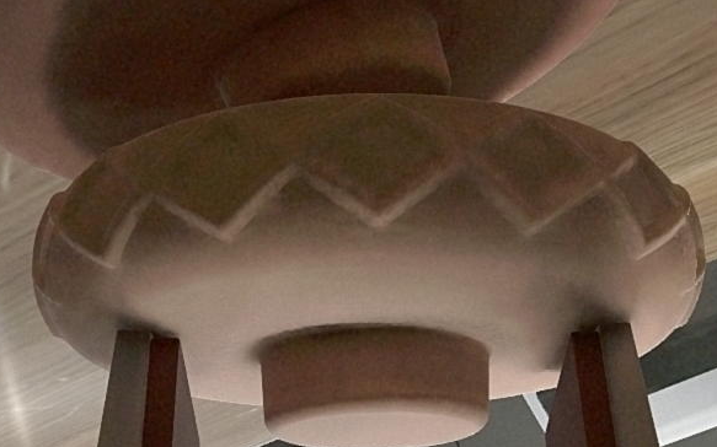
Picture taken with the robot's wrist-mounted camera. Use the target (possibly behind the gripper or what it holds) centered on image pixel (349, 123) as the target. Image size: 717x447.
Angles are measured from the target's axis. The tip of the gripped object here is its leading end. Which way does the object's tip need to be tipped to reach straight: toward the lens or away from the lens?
Toward the lens, by 2°.

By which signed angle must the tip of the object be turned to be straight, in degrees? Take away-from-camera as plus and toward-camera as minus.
-2°
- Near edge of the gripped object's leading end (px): (331, 82)

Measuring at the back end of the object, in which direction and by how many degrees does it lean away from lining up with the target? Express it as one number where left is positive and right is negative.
+15°

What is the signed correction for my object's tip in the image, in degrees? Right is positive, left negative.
-15°
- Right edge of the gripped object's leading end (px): (668, 199)
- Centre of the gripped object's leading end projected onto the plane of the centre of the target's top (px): (350, 148)
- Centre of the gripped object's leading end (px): (371, 216)
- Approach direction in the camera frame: [-0.30, -0.93, 0.23]
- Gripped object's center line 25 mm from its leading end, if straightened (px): (433, 411)

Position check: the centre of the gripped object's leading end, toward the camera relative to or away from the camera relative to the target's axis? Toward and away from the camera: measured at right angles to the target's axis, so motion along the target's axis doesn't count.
Away

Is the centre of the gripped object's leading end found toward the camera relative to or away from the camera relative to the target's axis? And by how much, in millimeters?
Away, 7 mm
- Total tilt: 15 deg
